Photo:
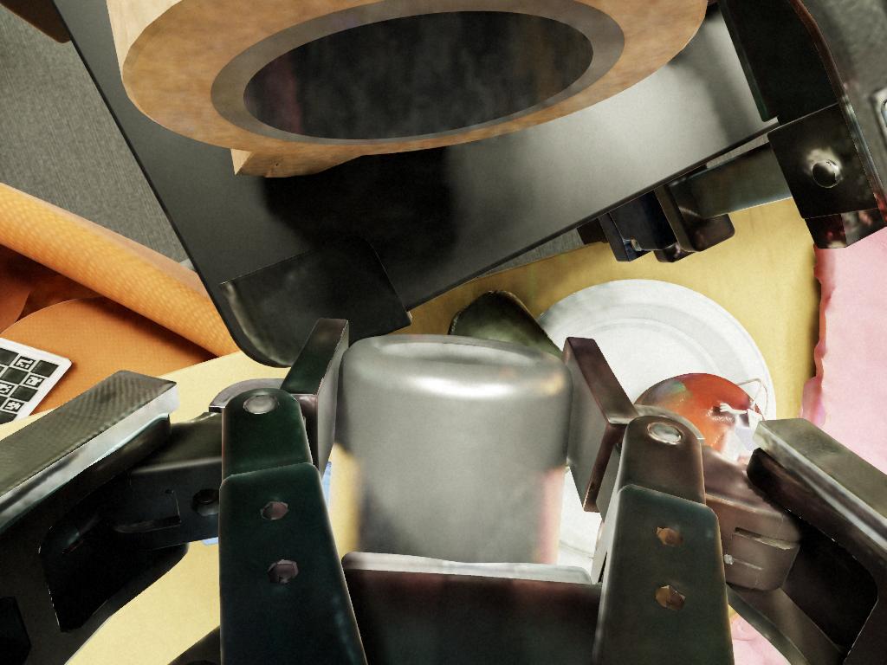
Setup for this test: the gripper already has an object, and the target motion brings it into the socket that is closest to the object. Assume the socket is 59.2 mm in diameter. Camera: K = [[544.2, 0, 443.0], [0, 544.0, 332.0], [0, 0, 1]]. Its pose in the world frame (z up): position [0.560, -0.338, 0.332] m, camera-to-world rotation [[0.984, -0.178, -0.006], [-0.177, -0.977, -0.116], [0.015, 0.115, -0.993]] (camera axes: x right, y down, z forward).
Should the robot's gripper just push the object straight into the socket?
No. Swing the object's rear end 12.4° right, pivoting on its leading end. Shift the object 23.4 mm closer to the camera. Then guide it straight in.

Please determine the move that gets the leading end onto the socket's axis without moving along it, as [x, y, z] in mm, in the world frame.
[-1.2, 0.0, 23.4]

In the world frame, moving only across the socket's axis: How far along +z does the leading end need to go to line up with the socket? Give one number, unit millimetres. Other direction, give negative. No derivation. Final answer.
23.4

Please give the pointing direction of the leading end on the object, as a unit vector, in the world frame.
[0.25, 0.97, 0.01]

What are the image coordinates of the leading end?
(457, 347)

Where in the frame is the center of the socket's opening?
(419, 93)

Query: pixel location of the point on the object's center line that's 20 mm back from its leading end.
(450, 431)

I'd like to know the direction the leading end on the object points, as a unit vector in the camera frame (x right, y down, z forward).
[0.08, -0.99, -0.13]

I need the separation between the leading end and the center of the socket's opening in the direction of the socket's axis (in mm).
49.2

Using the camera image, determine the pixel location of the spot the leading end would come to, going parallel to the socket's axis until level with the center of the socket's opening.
(428, 127)

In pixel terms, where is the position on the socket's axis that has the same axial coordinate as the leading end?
(456, 366)

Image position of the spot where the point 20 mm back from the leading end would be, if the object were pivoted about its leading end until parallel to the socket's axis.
(469, 431)
